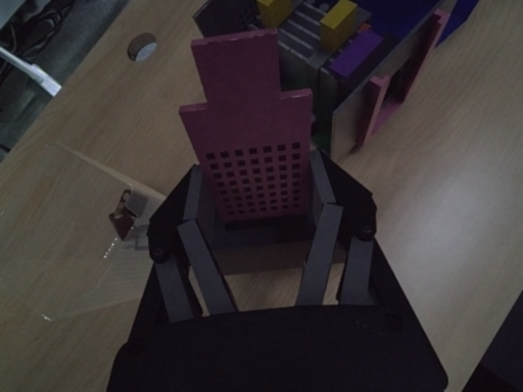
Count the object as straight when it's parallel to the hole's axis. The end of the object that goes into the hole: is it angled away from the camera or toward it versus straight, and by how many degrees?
Away from the camera, 4°
